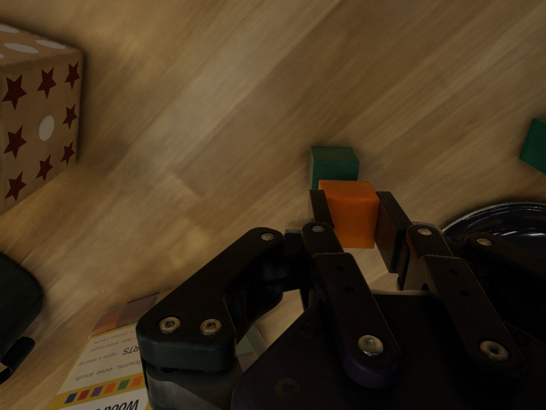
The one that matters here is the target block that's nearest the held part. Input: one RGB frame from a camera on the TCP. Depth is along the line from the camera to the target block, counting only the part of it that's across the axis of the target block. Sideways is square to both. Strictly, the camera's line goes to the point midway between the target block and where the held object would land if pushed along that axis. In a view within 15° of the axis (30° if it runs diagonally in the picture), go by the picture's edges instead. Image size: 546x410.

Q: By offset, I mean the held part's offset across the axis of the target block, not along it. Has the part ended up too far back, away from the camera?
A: Yes
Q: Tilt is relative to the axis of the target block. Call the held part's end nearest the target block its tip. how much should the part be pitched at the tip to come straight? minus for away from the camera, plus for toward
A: +4.6°
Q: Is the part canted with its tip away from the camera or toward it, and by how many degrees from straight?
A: Tip away from the camera, 4.6°
